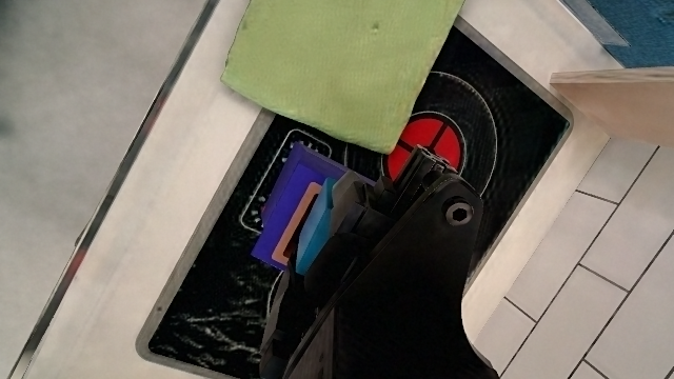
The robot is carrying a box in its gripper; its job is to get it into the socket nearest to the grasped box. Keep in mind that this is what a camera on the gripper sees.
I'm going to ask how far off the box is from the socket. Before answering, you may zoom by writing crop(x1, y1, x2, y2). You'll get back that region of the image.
crop(190, 60, 470, 340)
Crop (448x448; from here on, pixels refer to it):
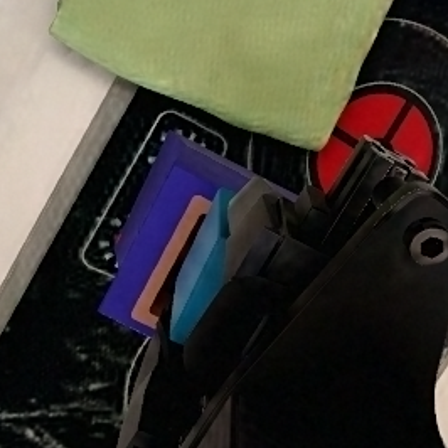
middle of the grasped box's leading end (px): (249, 254)
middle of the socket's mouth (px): (228, 291)
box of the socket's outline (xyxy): [147, 211, 311, 364]
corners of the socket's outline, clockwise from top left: (201, 211), (311, 269), (252, 364), (147, 311)
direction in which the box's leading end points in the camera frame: [-0.03, -0.40, 0.92]
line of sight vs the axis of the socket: 23°
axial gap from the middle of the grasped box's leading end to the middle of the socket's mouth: 0.0049 m
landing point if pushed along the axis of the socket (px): (249, 248)
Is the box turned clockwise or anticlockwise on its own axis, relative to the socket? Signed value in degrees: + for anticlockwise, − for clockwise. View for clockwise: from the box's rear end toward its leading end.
+4
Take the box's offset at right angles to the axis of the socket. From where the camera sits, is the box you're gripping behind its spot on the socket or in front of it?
In front
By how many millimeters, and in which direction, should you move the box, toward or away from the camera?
13.3 mm away from the camera
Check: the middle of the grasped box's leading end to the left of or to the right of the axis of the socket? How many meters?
right, 0.0047 m
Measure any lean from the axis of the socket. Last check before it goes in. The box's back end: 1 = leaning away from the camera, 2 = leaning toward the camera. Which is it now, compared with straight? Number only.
1
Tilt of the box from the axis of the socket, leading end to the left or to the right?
left
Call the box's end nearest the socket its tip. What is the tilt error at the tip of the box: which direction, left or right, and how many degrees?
Left, 5°
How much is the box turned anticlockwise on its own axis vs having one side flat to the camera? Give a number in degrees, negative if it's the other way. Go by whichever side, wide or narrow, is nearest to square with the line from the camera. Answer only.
-30
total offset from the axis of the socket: 0.0141 m
